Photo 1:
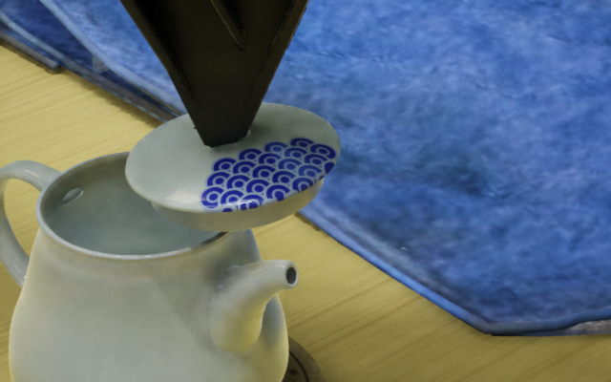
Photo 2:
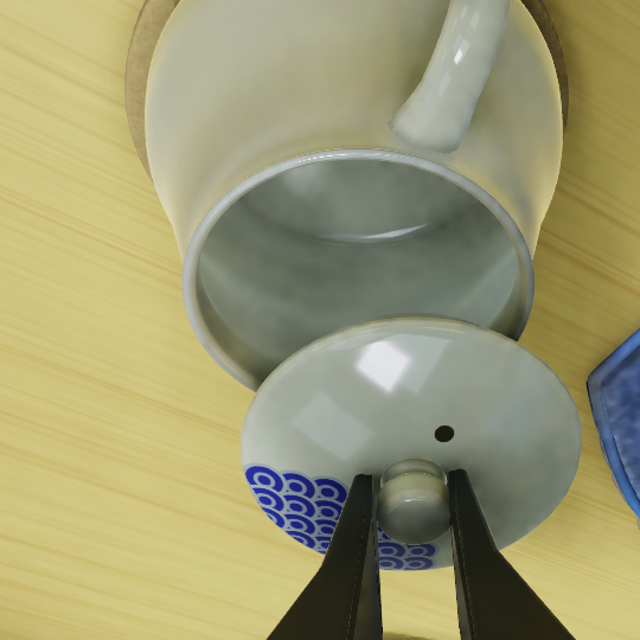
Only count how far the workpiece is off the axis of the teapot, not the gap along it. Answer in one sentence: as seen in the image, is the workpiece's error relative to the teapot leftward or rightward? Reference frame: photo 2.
Its error is rightward.
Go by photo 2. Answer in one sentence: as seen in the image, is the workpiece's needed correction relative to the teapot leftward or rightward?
Its needed correction is leftward.
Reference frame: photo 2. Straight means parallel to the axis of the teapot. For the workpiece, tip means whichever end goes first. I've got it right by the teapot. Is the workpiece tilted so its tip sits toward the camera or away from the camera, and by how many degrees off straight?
Tip away from the camera, 6°
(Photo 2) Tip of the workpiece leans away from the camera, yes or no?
Yes
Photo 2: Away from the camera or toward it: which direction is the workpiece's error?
Away from the camera.
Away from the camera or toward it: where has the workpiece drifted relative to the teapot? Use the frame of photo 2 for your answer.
Away from it
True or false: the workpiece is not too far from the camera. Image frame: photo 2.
False
